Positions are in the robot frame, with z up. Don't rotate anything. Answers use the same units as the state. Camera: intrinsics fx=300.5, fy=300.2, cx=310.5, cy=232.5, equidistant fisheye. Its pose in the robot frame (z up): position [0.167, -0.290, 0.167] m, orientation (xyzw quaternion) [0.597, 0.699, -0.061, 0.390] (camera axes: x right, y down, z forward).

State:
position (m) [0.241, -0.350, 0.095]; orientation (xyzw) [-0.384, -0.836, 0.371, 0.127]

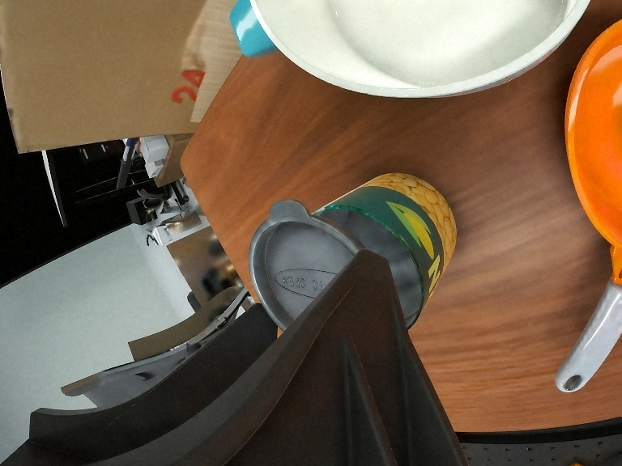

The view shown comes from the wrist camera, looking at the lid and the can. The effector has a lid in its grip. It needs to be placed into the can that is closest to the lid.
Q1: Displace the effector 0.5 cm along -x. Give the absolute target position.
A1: [0.236, -0.350, 0.095]
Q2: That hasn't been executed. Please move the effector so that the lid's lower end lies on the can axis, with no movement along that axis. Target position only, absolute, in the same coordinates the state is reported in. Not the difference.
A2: [0.241, -0.341, 0.095]
